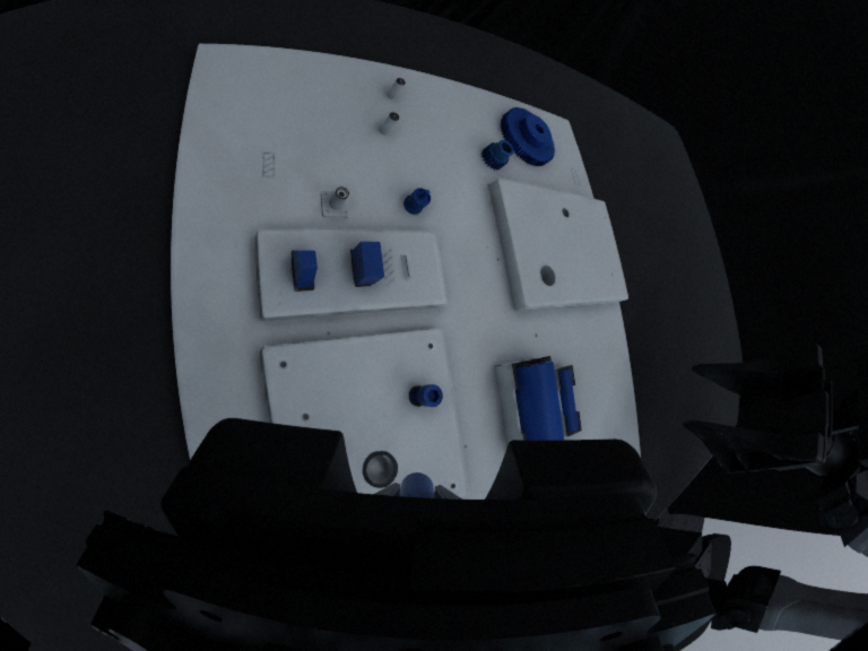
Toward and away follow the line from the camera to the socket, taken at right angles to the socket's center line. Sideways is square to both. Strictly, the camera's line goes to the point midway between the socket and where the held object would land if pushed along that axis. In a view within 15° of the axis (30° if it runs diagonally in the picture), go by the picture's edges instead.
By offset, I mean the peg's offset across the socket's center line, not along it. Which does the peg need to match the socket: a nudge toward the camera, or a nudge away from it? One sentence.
It needs a nudge toward the camera.
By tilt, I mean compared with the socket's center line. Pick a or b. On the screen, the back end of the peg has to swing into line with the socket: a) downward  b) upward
b
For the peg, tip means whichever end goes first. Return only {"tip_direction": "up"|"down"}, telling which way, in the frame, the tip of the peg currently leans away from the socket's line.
{"tip_direction": "up"}
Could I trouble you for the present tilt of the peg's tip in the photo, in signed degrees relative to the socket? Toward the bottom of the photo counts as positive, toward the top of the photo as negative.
-16°
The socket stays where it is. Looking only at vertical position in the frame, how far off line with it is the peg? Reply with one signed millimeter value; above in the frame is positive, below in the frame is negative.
-1.2 mm
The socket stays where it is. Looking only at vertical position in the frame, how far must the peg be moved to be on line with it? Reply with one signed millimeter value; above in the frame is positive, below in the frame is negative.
+1.2 mm
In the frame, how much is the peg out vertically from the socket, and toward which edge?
1.2 mm, toward the bottom edge
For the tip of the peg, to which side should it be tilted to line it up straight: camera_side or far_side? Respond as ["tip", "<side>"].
["tip", "camera_side"]
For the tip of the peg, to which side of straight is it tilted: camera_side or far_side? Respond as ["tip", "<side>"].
["tip", "far_side"]
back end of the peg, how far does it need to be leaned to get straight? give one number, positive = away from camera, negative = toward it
+23°
